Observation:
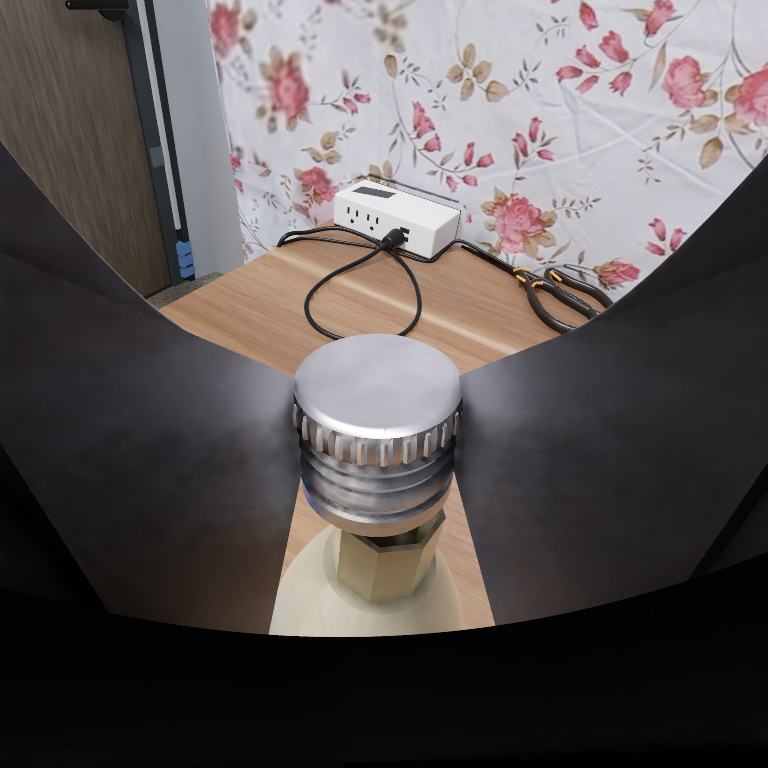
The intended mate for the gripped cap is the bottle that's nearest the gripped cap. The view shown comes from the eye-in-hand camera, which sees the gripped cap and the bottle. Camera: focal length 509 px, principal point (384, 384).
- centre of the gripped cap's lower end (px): (376, 477)
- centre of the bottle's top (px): (390, 504)
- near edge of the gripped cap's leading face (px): (363, 539)
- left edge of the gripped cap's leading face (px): (305, 468)
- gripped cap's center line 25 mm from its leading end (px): (378, 390)
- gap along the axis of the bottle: 15.3 mm
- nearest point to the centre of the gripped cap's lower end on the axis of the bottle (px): (398, 465)
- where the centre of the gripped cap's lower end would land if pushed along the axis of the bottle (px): (370, 516)
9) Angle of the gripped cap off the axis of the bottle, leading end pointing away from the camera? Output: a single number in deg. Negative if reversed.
-3
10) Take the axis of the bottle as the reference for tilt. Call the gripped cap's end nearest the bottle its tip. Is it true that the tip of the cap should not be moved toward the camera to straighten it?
Yes
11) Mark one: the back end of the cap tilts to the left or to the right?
left
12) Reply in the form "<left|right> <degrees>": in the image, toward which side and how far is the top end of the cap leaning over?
left 6
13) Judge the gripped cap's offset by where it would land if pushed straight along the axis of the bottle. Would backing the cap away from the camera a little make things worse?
No
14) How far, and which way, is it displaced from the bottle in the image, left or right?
4.4 mm left
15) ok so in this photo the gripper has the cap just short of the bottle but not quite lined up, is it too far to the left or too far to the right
too far to the left
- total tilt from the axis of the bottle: 6°
